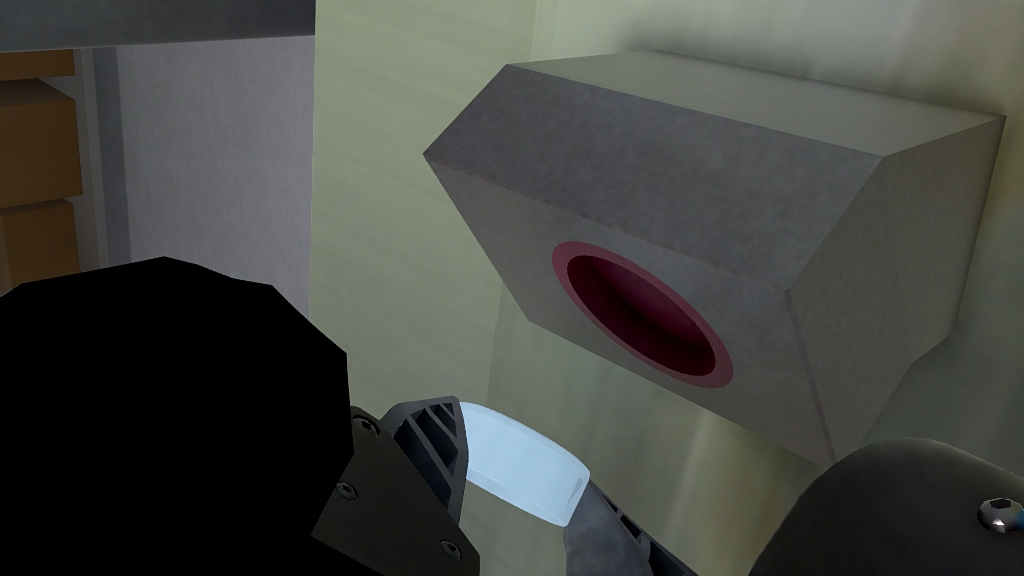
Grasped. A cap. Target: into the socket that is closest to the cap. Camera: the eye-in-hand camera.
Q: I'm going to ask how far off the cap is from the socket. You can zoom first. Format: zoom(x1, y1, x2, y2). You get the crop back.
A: zoom(390, 126, 840, 576)
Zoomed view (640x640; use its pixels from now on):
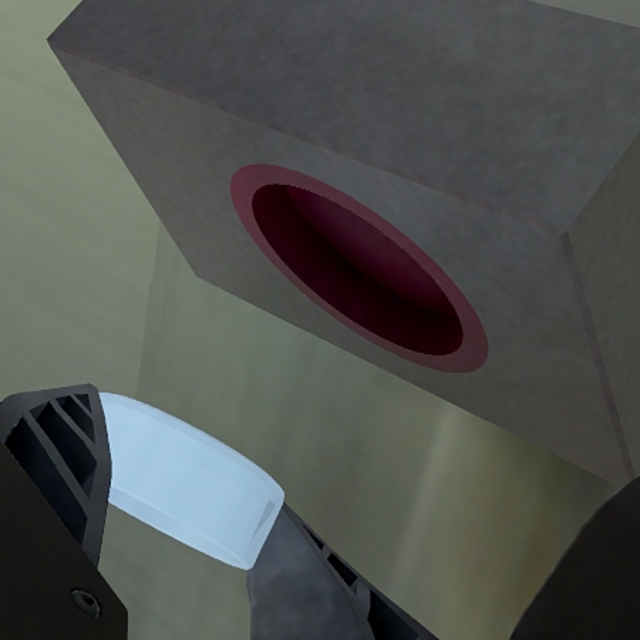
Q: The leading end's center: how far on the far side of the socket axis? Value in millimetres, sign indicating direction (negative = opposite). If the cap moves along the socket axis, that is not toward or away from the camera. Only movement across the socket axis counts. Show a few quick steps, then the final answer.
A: Leading end at (190, 441), socket at (353, 271)
Gap along the axis ≈ 30.4 mm
Pushed straight in, it lands at (310, 289)
Its miss has a component of 40.4 px away from the camera
Scale that way ≈ 2.24 px/mm
Offset = 40.4 / 2.24 = 18.0 mm
=> 18.0
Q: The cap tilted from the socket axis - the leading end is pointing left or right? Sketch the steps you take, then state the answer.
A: Leading end at (190, 441)
10 mm back along its center line: (159, 501)
If it were straight, that would be at (149, 494)
The difference has a component of 12.5 px right
At about 6.85 px/mm, that's 12.5 / 6.85 = 1.8 mm
Its rear end leans asin(1.8 / 10) = 10° that way, so its leading end points left
=> left
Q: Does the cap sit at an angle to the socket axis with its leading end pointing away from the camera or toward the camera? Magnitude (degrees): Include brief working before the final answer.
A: If it were straight, the cap would be seen about 80° from end-on
It's seen about 82° from end-on
Its rear end leans 82 - 80 = 2° away from the camera, so its leading end points toward the camera
=> toward, 2°
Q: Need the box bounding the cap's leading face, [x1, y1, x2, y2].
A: [96, 387, 287, 493]
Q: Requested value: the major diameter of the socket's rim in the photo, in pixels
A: 256 px
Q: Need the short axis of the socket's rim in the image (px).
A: 89 px
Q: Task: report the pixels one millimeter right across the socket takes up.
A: 7.1
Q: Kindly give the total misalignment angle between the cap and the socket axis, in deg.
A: 11°
